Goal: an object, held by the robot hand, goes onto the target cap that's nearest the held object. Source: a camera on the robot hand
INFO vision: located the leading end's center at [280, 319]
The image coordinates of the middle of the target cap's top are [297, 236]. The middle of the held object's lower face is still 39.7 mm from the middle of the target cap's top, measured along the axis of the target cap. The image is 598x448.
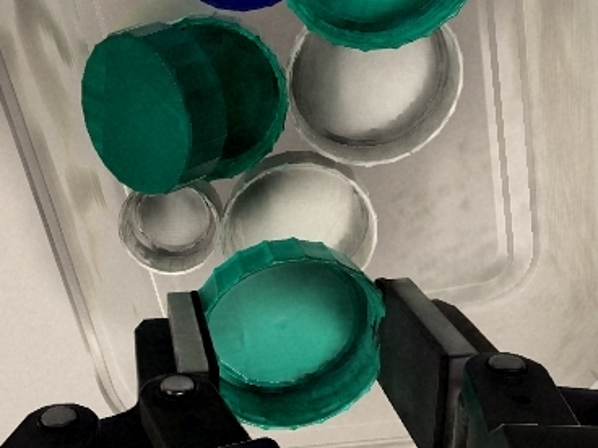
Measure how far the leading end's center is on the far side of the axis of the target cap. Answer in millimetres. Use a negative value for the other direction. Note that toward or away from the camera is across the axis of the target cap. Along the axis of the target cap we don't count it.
+2.0
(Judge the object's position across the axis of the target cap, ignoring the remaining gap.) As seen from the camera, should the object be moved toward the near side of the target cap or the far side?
near
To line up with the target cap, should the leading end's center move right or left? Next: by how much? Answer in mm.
Right, 3.7 mm
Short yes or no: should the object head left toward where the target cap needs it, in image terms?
No
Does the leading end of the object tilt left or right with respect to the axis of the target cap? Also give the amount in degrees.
Left, 12°
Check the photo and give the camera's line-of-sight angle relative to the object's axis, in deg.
32°
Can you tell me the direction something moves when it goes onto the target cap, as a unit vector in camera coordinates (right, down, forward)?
[0.18, -0.46, 0.87]
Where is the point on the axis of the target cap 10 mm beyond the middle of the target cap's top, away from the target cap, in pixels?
[297, 252]
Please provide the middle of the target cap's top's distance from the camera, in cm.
20.7 cm
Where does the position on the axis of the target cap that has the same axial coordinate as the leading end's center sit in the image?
[298, 311]
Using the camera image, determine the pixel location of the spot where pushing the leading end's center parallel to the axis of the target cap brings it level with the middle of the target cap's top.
[282, 243]
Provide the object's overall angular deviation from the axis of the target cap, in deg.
12°
